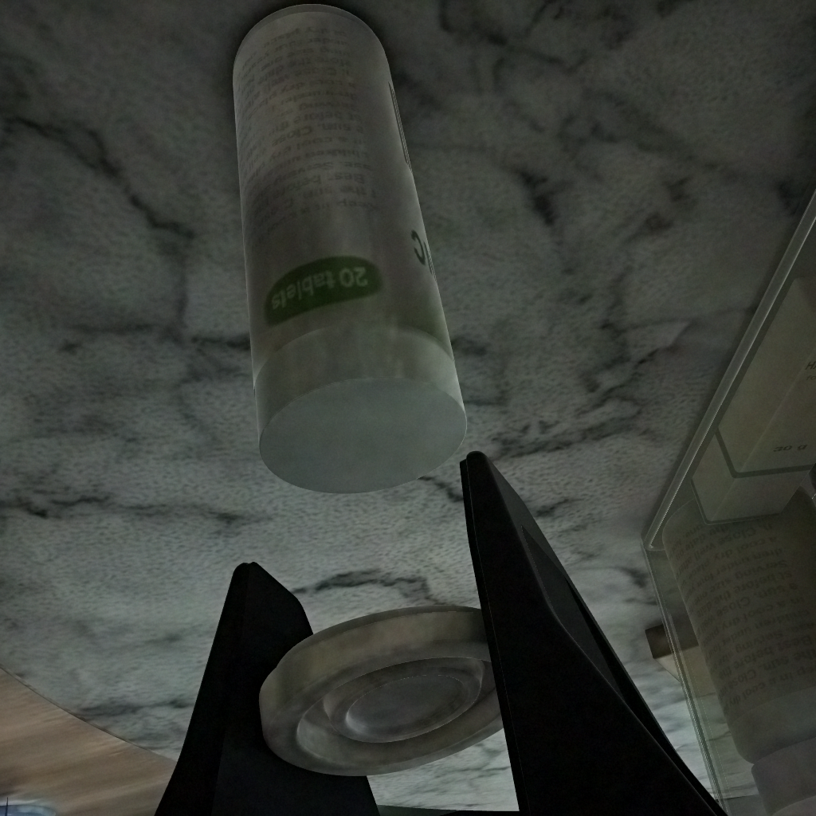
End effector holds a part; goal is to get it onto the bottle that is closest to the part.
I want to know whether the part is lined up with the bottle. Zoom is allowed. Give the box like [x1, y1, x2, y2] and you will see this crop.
[270, 240, 760, 730]
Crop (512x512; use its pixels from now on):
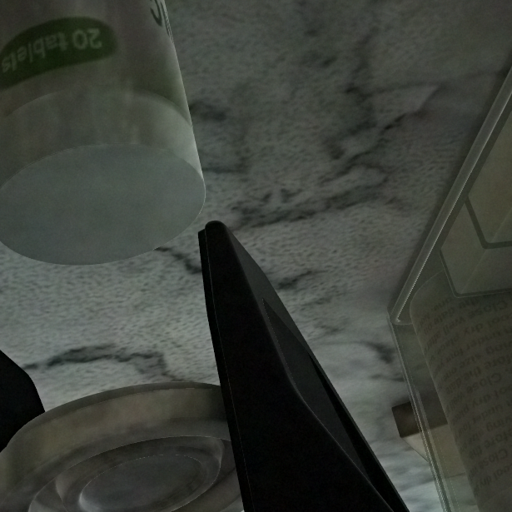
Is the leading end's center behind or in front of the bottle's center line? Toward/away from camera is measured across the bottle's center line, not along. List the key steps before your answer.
Leading end at (131, 443), bottle at (98, 210)
Gap along the axis ≈ 28.9 mm
Pushed straight on, it lands at (101, 235)
Its miss has a component of 24.8 px away from the viewer
Scale that way ≈ 4.15 px/mm
Offset = 24.8 / 4.15 = 6.0 mm
Answer: Behind
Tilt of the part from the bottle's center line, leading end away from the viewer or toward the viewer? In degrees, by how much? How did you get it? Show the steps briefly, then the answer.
If it were straight, the part would be seen about 70° from end-on
It's seen about 64° from end-on
Its rear end leans 70 - 64 = 6° toward the viewer, so its leading end points away from the viewer
Answer: 6° away
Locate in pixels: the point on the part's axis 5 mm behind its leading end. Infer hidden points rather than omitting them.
(138, 484)
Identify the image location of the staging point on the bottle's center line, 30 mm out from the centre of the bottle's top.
(131, 433)
